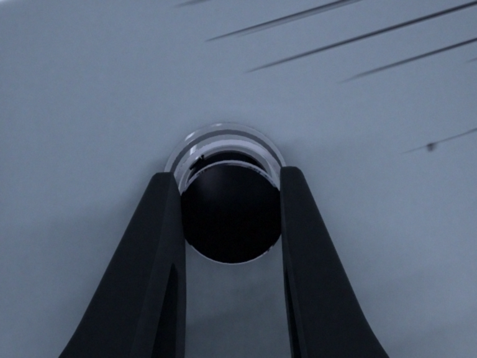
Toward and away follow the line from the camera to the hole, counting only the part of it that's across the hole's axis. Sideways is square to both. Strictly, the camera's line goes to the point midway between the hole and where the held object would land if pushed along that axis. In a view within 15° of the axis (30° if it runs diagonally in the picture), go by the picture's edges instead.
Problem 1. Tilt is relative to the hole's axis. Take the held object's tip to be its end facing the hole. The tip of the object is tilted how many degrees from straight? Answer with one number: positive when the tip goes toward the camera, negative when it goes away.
-5.1°
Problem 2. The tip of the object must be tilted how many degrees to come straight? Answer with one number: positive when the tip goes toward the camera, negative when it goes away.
+5.1°
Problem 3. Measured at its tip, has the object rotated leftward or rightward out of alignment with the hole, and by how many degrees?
Rightward, 9.1°
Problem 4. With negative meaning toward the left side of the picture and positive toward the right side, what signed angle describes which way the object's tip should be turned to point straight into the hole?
-9.1°
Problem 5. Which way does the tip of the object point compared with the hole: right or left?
Right
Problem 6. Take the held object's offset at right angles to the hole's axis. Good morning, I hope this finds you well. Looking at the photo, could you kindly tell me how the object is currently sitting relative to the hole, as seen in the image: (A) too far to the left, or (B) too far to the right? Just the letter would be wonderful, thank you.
A
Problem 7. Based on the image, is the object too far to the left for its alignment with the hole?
Yes
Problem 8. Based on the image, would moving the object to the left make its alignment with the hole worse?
Yes
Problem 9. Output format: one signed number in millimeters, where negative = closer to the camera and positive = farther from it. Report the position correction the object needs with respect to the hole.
2.7
